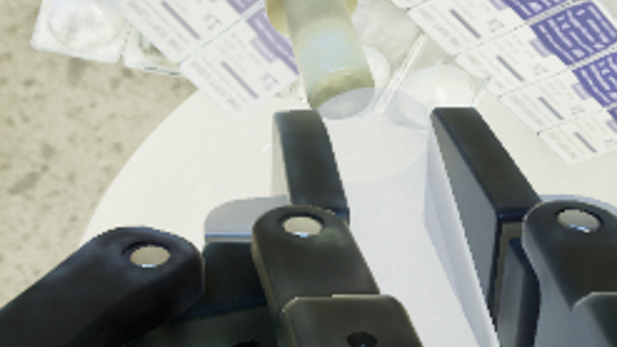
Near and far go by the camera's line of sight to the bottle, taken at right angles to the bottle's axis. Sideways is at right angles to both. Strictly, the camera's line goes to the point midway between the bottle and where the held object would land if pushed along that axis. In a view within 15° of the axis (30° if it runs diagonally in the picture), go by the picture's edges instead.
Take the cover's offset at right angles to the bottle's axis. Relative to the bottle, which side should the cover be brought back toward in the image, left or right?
Left
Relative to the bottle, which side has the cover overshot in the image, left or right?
Right
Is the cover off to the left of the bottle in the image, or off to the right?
It's off to the right.
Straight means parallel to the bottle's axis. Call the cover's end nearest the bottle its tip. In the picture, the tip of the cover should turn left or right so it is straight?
left
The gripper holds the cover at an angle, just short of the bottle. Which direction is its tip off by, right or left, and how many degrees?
Right, 3.0 degrees
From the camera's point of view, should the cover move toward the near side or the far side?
Toward the far side.
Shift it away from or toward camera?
Away
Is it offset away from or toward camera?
Toward
